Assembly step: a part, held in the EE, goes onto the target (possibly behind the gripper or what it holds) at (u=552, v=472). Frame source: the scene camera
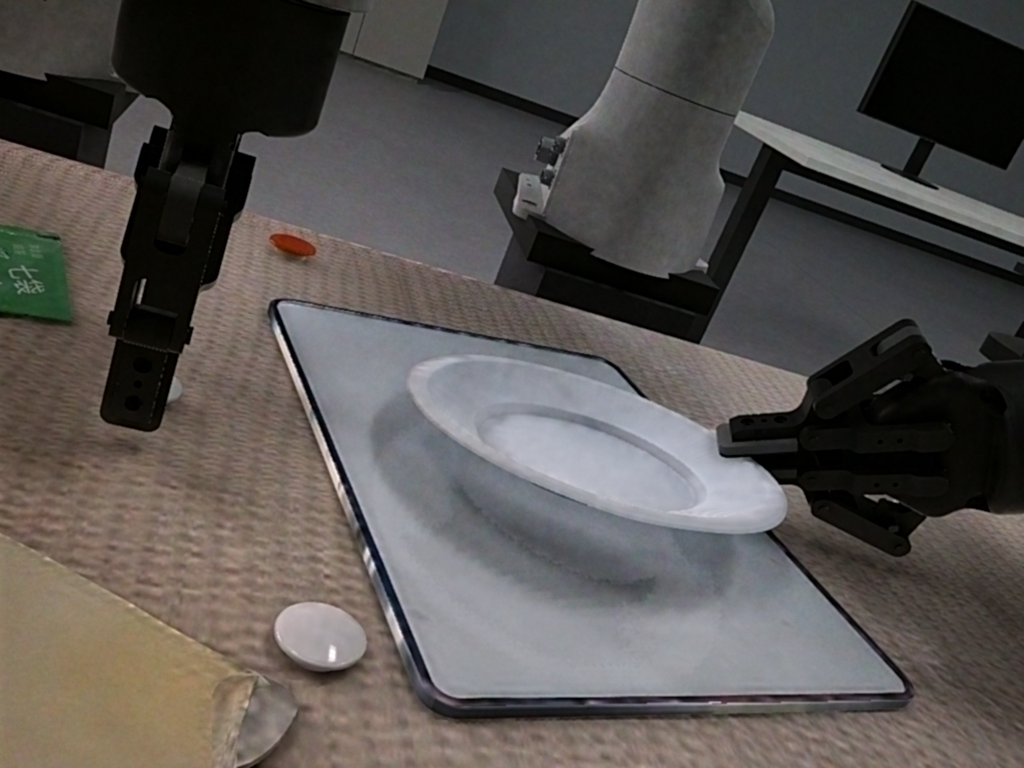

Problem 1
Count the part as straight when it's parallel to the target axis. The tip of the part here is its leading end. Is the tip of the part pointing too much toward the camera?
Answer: Yes
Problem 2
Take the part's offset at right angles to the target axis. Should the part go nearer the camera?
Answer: No
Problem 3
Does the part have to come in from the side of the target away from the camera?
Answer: No
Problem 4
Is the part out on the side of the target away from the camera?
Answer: No
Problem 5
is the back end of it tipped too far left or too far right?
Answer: left
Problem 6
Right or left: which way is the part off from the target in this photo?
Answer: It's off to the right.
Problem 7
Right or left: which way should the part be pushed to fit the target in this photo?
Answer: It should be pushed to the left.
